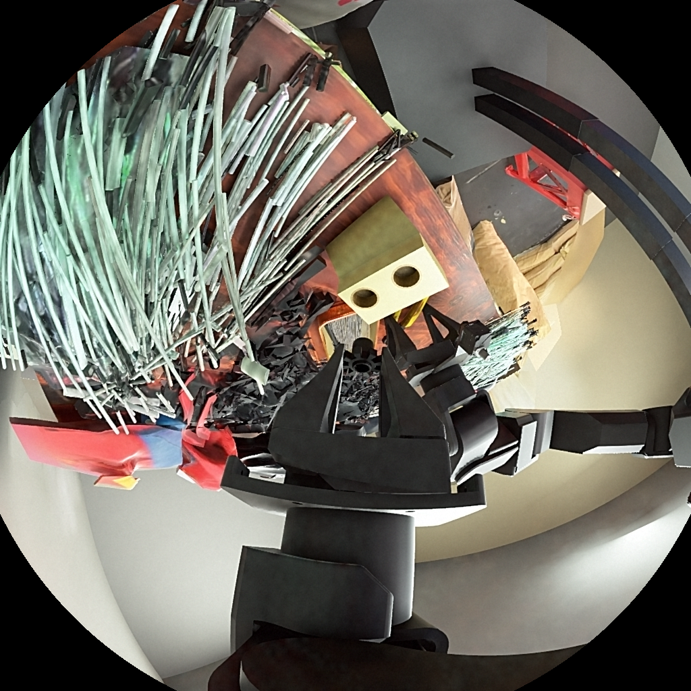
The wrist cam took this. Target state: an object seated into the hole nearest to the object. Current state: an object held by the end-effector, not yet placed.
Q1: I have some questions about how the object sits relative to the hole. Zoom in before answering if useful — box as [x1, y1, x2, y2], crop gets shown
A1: [320, 270, 430, 380]
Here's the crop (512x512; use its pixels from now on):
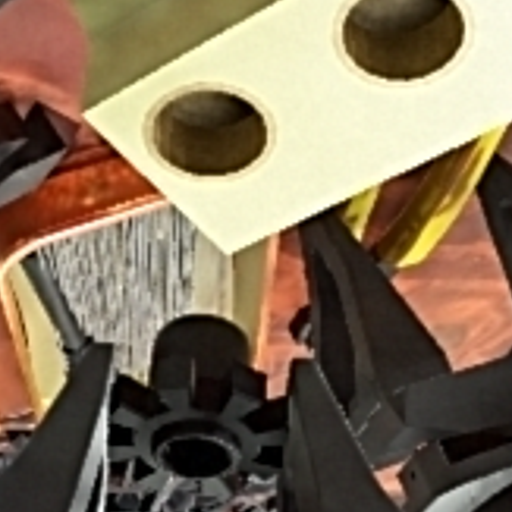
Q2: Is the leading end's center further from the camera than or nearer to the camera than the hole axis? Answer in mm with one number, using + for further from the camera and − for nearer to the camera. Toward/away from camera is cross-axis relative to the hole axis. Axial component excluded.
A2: 8.5
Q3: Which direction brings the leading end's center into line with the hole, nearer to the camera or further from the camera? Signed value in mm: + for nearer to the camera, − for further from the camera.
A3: 8.5
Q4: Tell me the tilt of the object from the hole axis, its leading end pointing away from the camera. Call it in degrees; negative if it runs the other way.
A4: 0
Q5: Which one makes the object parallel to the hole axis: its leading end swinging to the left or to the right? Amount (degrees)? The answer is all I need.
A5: 1° left
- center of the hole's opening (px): (209, 134)
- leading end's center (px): (202, 340)
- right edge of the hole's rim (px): (268, 136)
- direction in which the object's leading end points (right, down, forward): [0.09, -0.78, 0.62]
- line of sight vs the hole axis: 41°
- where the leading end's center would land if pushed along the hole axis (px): (207, 174)
